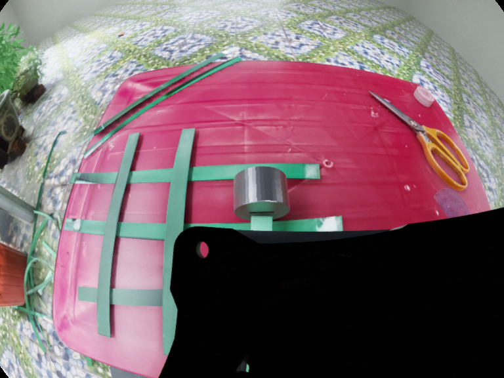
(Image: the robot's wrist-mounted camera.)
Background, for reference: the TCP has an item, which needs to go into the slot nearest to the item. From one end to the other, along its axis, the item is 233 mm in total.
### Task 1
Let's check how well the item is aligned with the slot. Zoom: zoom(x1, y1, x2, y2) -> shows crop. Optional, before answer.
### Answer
zoom(220, 180, 320, 280)
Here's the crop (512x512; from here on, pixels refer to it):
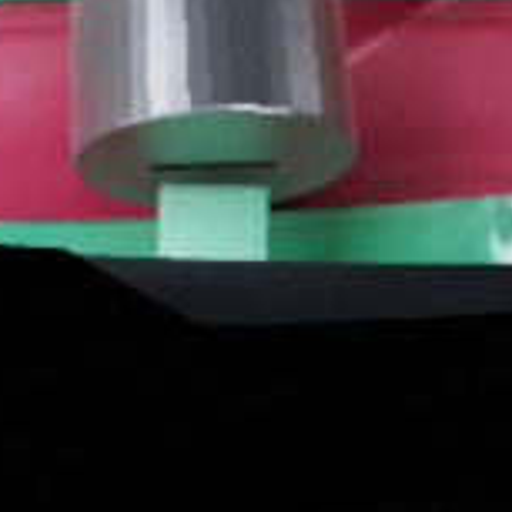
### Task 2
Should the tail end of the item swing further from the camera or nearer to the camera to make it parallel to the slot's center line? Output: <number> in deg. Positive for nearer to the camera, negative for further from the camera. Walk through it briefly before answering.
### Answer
If it were straight, the item would be seen about 71° from end-on
It's seen about 71° from end-on
Its tail end leans 71 - 71 = 0°
So: 0
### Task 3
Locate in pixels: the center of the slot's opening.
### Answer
(214, 166)
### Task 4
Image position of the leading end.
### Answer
(214, 185)
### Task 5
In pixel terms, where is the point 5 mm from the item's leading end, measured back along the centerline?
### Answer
(213, 218)
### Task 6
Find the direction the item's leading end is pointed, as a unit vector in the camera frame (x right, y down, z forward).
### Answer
[0.03, -0.90, 0.44]
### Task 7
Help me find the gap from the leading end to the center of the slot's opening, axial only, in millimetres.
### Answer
1.5
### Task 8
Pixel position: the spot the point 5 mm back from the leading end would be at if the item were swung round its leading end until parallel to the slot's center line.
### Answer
(215, 218)
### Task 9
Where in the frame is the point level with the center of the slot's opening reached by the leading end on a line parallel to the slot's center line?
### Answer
(213, 175)
